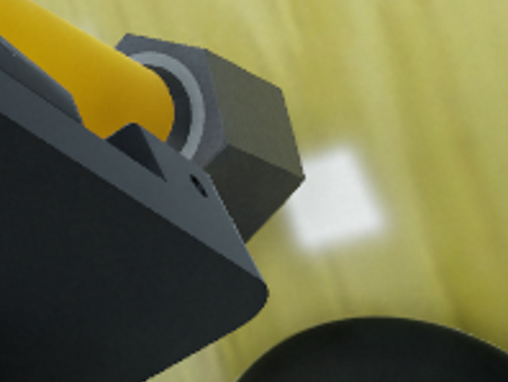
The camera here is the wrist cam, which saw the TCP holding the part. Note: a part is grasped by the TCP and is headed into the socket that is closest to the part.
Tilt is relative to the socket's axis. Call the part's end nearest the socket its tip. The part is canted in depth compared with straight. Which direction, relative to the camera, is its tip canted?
Away from the camera

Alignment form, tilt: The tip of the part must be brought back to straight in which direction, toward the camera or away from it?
The tip must be brought back 7° toward the camera.

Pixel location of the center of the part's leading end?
[132, 115]

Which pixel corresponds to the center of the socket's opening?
[141, 119]

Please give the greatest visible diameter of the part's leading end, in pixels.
93 px

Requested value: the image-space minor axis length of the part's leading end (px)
84 px

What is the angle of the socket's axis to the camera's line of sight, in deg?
37 degrees

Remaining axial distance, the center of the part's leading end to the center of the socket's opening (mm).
3.5 mm

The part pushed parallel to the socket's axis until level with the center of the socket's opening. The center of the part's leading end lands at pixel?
[140, 118]

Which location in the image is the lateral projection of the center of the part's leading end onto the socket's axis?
[133, 115]

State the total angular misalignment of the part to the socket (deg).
7 degrees
